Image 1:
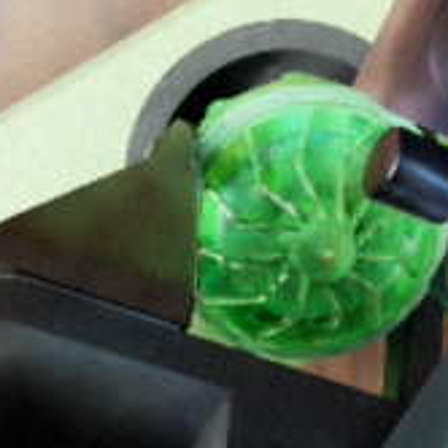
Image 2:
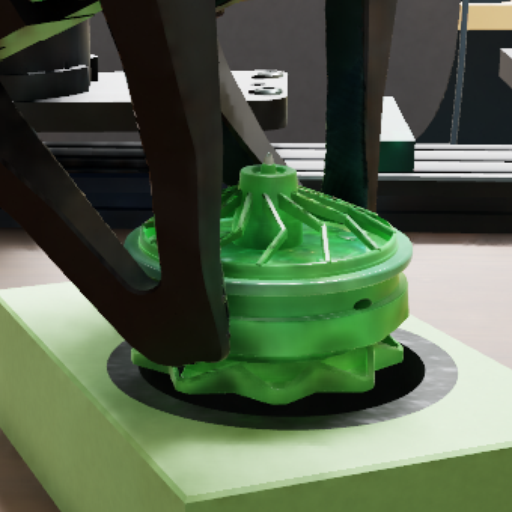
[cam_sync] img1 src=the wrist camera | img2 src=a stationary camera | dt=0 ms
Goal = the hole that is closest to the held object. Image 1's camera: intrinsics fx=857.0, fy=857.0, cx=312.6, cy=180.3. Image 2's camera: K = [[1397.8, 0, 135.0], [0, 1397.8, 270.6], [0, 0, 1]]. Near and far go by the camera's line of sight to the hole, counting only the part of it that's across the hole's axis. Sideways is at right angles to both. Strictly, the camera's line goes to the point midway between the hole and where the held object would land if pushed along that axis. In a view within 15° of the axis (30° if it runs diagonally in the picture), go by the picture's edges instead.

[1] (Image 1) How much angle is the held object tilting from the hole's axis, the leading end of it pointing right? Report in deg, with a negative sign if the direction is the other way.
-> -1
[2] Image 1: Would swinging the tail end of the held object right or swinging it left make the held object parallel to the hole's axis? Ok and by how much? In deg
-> Left, 1°
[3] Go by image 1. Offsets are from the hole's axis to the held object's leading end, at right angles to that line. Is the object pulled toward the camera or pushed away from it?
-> pushed
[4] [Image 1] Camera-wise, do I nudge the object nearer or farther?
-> nearer
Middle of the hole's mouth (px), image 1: (286, 179)
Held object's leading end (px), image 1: (294, 194)
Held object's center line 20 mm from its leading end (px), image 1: (311, 226)
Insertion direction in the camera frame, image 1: [-0.16, -0.27, 0.95]
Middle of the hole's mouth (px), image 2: (280, 363)
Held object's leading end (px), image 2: (265, 353)
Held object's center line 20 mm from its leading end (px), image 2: (267, 248)
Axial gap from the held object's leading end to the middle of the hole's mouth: 2.1 mm
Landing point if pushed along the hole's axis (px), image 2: (265, 364)
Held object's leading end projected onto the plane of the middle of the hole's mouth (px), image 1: (293, 191)
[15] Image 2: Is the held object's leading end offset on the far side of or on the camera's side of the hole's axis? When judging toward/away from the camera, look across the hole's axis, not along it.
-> Camera's side
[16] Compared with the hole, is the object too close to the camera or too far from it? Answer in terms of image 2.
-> Too close
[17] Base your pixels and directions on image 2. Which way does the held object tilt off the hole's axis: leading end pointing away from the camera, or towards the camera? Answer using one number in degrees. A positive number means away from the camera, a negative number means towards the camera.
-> 1
